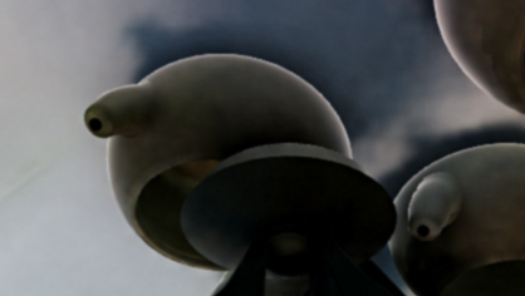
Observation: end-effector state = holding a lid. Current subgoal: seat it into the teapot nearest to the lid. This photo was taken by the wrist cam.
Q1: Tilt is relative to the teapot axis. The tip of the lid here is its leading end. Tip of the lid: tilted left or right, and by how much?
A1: Left by 3°
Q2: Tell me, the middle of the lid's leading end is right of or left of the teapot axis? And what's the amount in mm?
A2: 18.9 mm right
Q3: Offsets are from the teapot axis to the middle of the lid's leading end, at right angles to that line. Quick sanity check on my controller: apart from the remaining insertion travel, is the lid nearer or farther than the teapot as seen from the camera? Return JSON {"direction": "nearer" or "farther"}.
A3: {"direction": "nearer"}
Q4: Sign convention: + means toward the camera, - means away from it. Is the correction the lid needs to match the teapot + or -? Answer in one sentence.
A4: The correction is -.
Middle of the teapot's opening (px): [221, 220]
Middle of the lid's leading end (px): [288, 201]
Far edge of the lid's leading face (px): [279, 249]
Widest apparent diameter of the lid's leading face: 178 px
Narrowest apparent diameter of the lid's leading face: 107 px
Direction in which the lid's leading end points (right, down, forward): [0.01, -0.74, 0.68]
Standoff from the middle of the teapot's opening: 3.7 mm
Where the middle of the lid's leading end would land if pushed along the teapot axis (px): [288, 191]
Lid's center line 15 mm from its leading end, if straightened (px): [285, 246]
